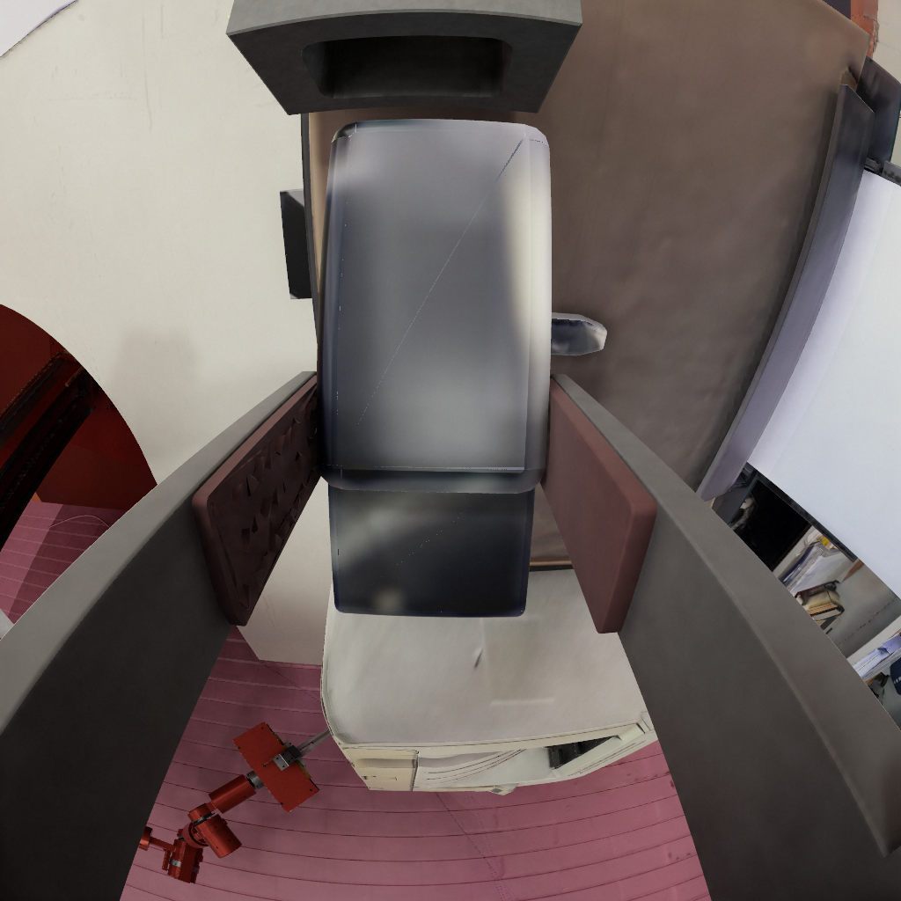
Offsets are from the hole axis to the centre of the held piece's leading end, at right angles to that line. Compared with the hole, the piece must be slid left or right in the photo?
Left
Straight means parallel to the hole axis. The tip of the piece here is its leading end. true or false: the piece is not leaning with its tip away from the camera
false
